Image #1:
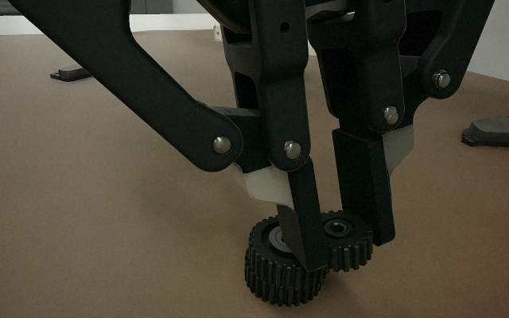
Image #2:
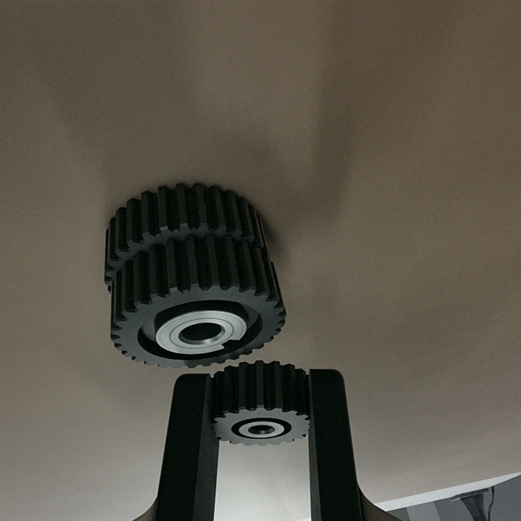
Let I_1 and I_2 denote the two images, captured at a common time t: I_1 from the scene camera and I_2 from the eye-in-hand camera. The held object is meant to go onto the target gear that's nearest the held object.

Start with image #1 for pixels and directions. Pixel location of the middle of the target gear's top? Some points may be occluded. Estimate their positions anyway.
(290, 237)

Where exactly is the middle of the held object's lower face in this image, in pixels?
(339, 250)

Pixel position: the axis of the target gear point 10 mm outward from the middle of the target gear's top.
(292, 216)

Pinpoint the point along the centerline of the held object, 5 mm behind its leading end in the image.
(338, 238)

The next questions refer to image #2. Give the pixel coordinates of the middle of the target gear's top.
(201, 333)

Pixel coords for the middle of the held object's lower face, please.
(260, 384)

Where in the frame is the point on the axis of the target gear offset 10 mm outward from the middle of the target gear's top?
(207, 385)

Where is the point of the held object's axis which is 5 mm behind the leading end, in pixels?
(260, 406)

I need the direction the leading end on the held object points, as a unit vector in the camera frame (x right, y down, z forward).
[-0.03, -0.76, 0.65]

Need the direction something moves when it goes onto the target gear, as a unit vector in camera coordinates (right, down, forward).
[-0.18, -0.80, 0.58]

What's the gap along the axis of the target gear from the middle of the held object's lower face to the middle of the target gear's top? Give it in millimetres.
5.3 mm

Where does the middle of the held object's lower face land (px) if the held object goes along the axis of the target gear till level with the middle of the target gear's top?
(256, 361)

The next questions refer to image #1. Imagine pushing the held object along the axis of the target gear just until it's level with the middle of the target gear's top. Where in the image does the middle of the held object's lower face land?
(337, 261)

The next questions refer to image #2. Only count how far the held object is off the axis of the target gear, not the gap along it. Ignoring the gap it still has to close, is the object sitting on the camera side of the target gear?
No

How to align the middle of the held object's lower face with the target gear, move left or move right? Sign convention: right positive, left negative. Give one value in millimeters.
-10.0

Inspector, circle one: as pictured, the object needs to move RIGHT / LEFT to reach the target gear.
Left

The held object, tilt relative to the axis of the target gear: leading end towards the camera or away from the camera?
away
